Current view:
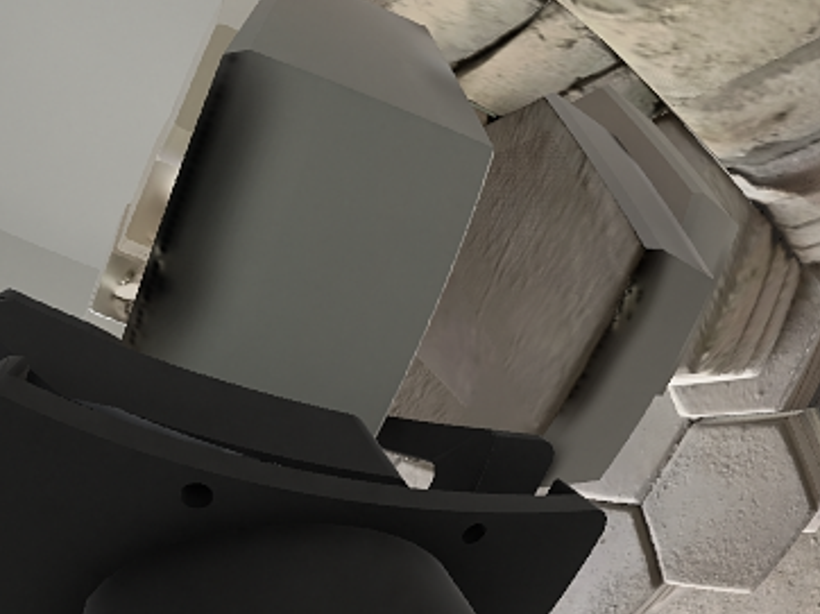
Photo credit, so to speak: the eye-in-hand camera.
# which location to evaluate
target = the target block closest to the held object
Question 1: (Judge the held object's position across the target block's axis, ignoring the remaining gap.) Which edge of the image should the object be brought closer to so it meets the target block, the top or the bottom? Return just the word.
top
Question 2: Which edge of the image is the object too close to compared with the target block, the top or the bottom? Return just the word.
bottom
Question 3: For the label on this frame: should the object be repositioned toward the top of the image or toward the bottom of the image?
Top
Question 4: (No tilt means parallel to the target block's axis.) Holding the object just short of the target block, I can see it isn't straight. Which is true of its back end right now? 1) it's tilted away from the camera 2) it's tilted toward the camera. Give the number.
1
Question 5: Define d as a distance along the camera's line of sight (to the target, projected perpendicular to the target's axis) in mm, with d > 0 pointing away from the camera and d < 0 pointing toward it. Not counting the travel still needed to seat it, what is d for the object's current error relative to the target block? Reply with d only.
-11
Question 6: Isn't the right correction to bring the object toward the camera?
No
